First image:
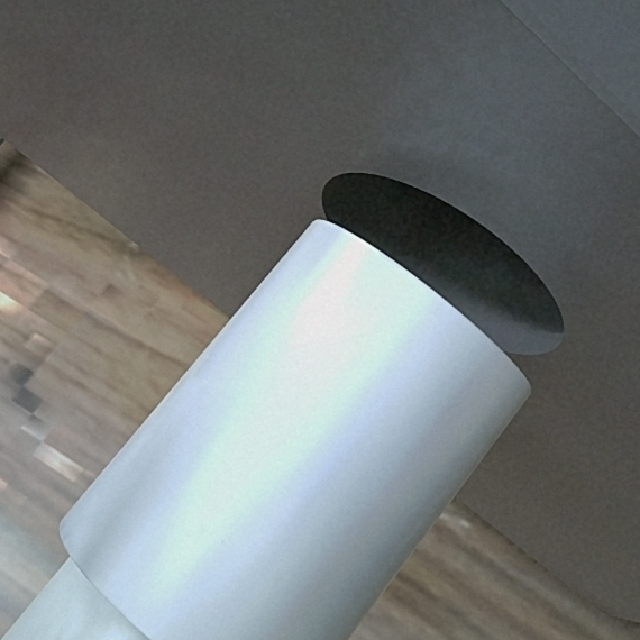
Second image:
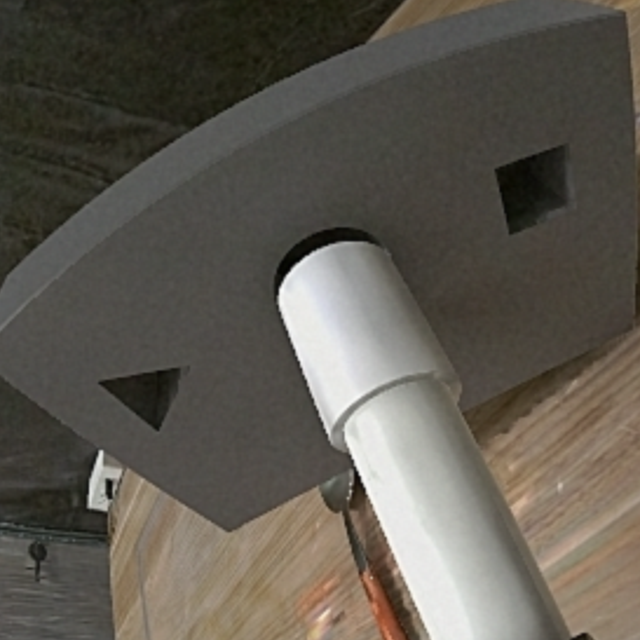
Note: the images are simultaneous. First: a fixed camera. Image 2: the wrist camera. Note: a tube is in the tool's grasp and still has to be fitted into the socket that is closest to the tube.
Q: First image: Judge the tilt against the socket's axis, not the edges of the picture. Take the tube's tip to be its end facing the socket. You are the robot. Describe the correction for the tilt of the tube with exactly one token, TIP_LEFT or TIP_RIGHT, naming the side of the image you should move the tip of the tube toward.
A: TIP_LEFT
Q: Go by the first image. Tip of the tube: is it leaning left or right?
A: Right.
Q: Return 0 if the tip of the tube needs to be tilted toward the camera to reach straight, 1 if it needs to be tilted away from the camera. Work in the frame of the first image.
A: 1
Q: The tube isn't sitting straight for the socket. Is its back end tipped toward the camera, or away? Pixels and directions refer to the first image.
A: Away
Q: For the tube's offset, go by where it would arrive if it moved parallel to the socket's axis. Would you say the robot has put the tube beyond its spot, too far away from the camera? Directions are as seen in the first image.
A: No
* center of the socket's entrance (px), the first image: (439, 268)
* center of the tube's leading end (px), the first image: (422, 307)
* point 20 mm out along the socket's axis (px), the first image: (351, 399)
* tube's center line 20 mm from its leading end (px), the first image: (316, 439)
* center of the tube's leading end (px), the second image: (336, 287)
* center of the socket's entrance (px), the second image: (334, 281)
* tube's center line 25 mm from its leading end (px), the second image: (368, 354)
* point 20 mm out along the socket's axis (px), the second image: (352, 321)
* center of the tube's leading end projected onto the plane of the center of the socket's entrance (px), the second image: (331, 276)
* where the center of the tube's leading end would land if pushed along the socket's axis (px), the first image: (448, 267)
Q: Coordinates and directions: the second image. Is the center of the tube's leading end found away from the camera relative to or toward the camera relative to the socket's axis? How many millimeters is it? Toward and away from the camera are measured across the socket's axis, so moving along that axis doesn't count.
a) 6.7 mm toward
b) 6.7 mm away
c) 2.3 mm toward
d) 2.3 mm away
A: c
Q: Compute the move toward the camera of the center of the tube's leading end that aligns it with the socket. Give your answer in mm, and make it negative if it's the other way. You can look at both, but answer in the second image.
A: -2.3
